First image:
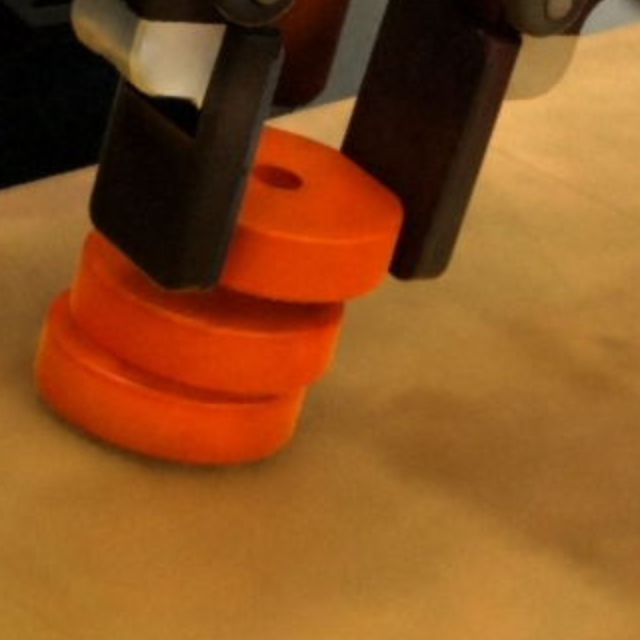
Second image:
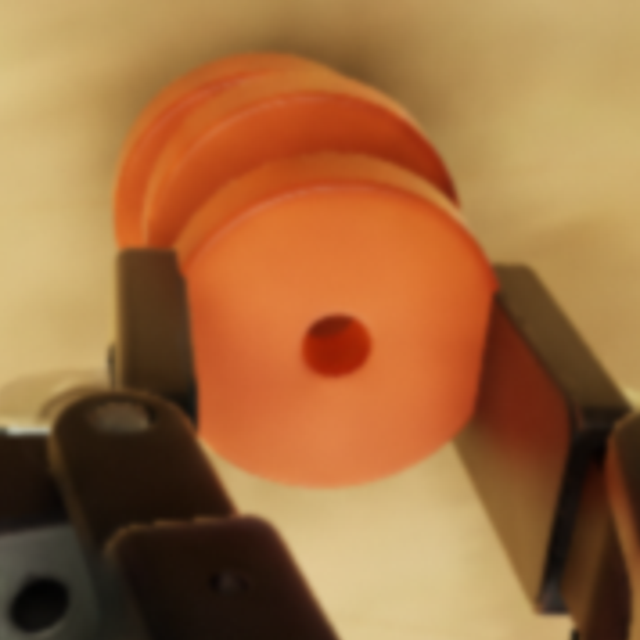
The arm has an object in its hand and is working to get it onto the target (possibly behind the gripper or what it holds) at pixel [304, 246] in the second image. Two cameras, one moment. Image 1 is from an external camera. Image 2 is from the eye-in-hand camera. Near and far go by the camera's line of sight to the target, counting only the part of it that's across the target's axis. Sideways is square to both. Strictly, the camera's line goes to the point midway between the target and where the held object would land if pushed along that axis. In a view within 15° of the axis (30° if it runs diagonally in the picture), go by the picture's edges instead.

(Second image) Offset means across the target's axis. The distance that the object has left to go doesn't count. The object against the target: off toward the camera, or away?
away
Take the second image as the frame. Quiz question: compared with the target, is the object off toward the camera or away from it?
Away from it
